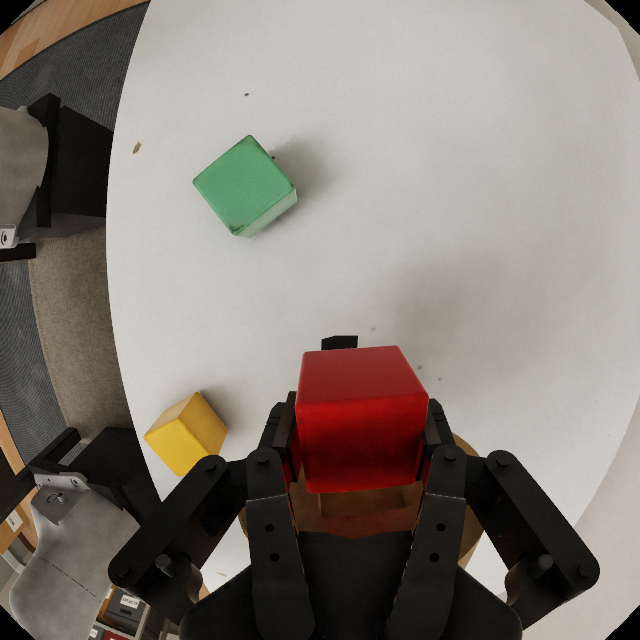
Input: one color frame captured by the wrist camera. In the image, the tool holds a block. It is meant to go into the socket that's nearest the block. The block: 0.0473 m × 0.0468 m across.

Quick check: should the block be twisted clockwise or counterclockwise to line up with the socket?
counterclockwise
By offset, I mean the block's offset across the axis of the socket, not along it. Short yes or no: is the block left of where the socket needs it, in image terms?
Yes
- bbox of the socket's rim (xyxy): [315, 443, 425, 518]
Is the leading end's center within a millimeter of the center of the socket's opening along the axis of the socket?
no
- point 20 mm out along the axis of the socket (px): (365, 447)
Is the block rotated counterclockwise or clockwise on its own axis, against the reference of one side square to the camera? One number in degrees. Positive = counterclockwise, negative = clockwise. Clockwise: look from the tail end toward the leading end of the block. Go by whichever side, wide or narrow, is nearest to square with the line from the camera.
+5.6
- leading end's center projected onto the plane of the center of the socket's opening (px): (357, 477)
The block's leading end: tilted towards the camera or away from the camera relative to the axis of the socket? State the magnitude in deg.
4.1° away
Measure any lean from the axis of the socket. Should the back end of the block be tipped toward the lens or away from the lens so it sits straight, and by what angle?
Away from the lens, 4.1°
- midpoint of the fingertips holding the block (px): (356, 411)
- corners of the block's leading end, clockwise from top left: (310, 429), (395, 422), (416, 485), (307, 495)
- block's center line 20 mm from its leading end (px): (357, 423)
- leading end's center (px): (357, 455)
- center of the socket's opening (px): (365, 477)
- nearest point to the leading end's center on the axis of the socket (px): (365, 455)
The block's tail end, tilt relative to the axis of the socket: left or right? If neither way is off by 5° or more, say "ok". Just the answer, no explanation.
ok
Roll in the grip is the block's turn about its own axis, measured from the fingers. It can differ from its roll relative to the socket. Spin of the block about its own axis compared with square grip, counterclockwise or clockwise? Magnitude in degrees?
5.5° counterclockwise
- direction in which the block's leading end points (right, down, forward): [0.07, 0.95, 0.30]
